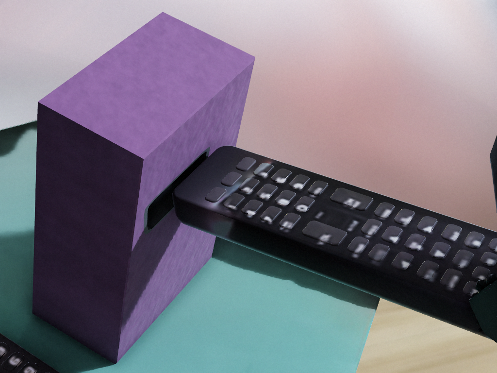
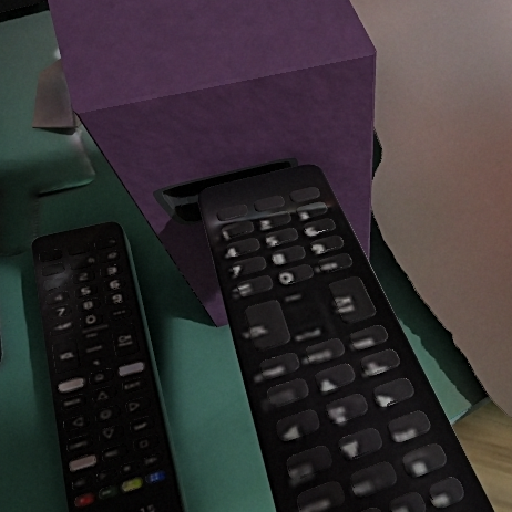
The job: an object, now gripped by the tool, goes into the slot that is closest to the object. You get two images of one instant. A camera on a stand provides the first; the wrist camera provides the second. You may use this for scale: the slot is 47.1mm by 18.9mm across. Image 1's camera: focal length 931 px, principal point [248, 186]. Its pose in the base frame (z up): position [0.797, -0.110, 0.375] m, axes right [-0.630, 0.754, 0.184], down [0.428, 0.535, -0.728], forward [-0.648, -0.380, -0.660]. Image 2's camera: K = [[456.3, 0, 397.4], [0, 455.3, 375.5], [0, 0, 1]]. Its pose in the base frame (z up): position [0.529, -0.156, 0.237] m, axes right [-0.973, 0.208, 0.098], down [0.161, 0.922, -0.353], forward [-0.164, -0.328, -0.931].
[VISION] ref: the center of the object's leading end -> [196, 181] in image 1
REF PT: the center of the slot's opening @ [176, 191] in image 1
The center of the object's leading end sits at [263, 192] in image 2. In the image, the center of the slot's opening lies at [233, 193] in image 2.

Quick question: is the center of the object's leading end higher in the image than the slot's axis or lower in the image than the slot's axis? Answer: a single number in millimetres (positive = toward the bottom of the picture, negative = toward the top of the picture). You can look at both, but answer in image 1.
-8.3
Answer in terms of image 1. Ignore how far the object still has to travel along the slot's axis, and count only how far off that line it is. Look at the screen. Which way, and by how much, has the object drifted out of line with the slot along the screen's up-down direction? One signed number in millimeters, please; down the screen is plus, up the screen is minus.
-8.3 mm
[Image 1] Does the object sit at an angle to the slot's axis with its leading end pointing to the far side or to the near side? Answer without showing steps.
far side
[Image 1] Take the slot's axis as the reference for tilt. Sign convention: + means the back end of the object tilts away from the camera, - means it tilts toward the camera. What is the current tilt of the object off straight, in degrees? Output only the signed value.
-10
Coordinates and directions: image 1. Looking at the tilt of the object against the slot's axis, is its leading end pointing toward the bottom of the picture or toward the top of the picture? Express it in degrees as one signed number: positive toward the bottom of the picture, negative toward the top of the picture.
8
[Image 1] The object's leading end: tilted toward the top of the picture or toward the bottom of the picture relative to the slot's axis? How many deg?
down, 8°
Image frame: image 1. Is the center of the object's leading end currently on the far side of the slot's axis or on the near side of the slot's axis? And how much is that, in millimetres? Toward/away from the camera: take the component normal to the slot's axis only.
far side, 6.8 mm
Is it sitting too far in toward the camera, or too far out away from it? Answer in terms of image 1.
Too far out away from it
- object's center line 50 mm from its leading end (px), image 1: [294, 215]
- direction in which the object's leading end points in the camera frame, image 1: [-0.86, -0.30, 0.41]
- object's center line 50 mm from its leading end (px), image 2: [297, 282]
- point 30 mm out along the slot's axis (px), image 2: [255, 256]
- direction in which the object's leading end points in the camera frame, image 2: [-0.37, -0.79, 0.49]
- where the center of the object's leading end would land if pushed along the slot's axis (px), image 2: [260, 184]
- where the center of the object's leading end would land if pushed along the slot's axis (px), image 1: [189, 177]
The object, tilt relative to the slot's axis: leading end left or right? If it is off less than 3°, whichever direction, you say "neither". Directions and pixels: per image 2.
neither
